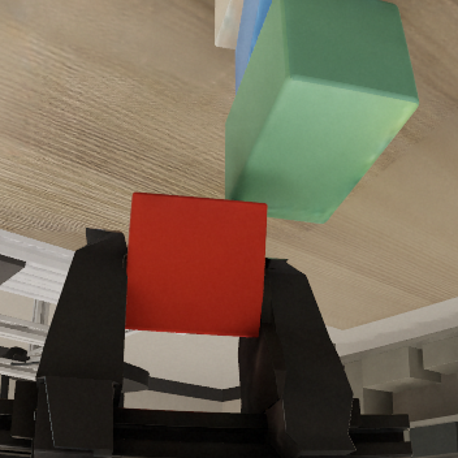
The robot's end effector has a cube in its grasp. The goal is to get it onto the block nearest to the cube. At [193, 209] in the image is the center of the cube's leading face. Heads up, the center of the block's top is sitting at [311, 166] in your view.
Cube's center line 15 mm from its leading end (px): [189, 271]
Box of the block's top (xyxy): [222, 79, 425, 226]
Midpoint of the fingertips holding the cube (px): [187, 260]
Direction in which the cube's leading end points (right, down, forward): [0.06, -0.99, 0.13]
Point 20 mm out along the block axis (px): [315, 245]
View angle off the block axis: 59 deg
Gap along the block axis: 6.2 mm
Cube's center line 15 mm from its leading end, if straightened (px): [191, 267]
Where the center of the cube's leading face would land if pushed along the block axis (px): [194, 186]
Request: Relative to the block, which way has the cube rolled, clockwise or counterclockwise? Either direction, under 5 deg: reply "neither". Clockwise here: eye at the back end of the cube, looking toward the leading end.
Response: neither
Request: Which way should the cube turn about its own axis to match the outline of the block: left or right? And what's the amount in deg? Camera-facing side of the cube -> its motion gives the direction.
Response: Right, 2 deg
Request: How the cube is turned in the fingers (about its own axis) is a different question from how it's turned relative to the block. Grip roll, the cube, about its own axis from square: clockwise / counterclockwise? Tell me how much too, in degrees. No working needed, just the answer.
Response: Counterclockwise, 2 deg
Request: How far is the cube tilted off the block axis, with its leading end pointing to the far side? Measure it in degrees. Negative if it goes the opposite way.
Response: -16
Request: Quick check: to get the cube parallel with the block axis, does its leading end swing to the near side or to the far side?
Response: Far side
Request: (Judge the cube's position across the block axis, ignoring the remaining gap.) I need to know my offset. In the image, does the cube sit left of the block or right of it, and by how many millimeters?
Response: Left of it, 27.9 mm
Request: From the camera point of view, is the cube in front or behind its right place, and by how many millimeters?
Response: Behind, 9.1 mm
